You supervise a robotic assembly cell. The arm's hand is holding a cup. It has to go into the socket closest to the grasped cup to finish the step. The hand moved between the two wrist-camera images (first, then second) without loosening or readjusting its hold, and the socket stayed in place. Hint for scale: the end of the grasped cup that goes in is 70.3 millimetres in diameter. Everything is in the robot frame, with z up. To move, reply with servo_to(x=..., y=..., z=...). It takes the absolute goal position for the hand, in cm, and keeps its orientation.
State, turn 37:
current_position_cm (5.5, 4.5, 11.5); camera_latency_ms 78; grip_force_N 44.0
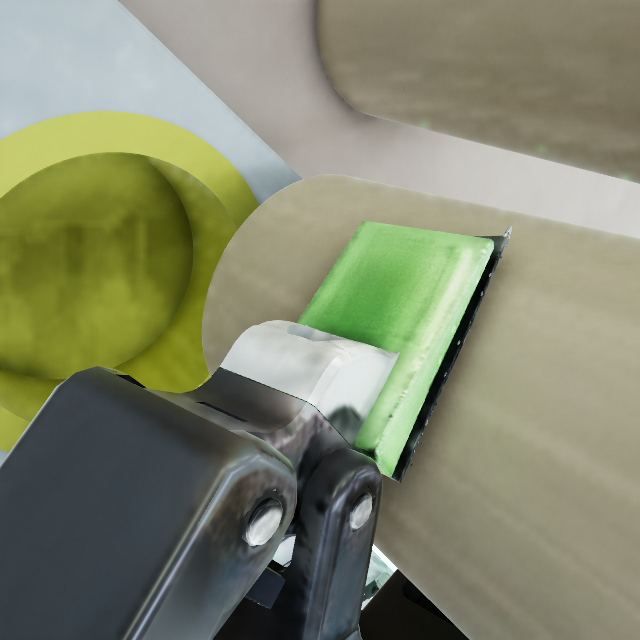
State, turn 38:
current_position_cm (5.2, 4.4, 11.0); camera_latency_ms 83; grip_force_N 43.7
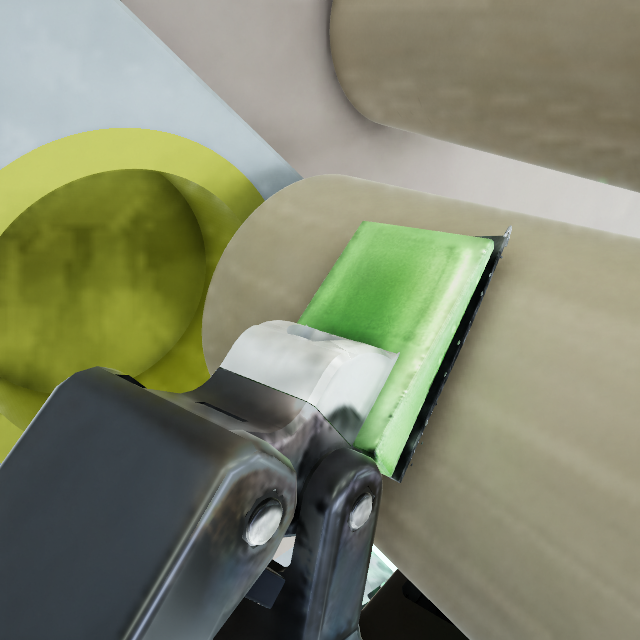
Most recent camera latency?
83 ms
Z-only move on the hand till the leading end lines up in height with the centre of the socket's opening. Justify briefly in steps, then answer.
Now at (5.2, 4.4, 11.0)
Move by (0.0, 0.0, -1.3)
x: 5.2 + 0.0 = 5.2
y: 4.4 + 0.0 = 4.4
z: 11.0 - 1.3 = 9.7
Answer: servo_to(x=5.2, y=4.4, z=9.7)
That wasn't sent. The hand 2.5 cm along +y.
servo_to(x=5.2, y=6.9, z=11.0)
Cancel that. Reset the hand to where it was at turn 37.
servo_to(x=5.5, y=4.5, z=11.5)
